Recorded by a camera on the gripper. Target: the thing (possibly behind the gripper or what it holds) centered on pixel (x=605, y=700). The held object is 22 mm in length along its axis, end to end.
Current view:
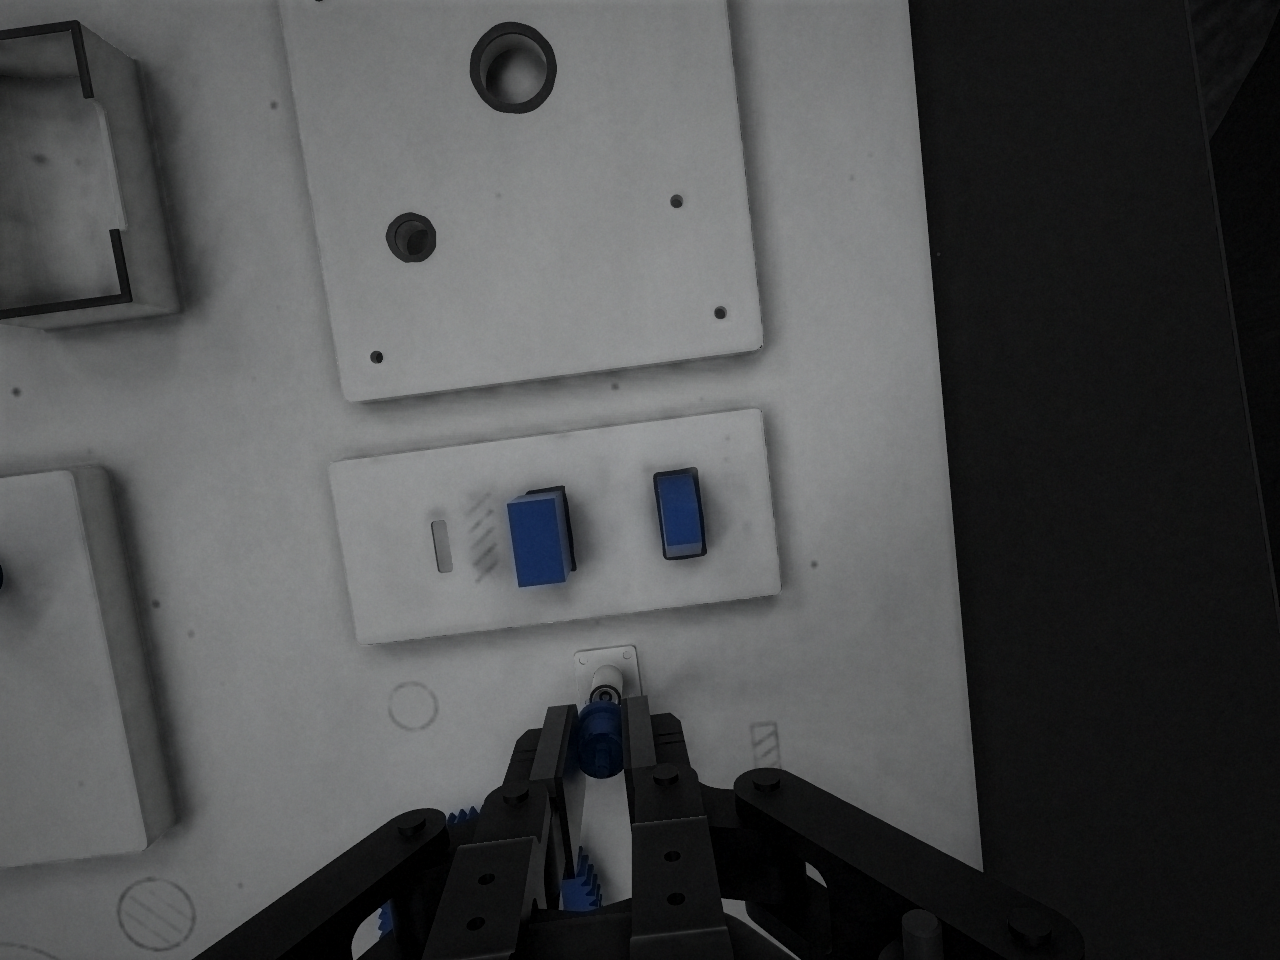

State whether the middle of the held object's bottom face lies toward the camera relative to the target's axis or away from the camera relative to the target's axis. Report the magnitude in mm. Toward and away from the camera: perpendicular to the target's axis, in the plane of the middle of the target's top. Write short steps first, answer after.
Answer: Leading end at (602, 724), target at (605, 700)
Gap along the axis ≈ 4.2 mm
Pushed straight on, it lands at (603, 717)
Its miss has a component of 16.4 px away from the camera
Scale that way ≈ 3.69 px/mm
Offset = 16.4 / 3.69 = 4.4 mm
Answer: away, 4.4 mm
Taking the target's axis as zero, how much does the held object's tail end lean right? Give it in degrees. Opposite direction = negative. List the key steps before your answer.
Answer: Leading end at (602, 724)
20 mm back along its center line: (601, 768)
If it were straight, that would be at (597, 761)
The difference has a component of 5.1 px right
At about 4.37 px/mm, that's 5.1 / 4.37 = 1.2 mm
Its tail end leans asin(1.2 / 20) = 3° that way, so its leading end points left
Answer: 3
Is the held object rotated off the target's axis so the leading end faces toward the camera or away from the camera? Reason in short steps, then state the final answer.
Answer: Leading end at (602, 724)
20 mm back along its center line: (601, 768)
If it were straight, that would be at (597, 761)
The difference has a component of 6.7 px away from the camera
At about 4.18 px/mm, that's 6.7 / 4.18 = 1.6 mm
Its tail end leans asin(1.6 / 20) = 5° that way, so its leading end points toward the camera
Answer: toward
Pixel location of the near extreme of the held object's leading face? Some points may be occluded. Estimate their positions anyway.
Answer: (606, 699)
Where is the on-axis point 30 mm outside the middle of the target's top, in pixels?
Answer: (598, 754)
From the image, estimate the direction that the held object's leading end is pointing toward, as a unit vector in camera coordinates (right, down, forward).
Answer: [-0.04, -0.18, 0.98]
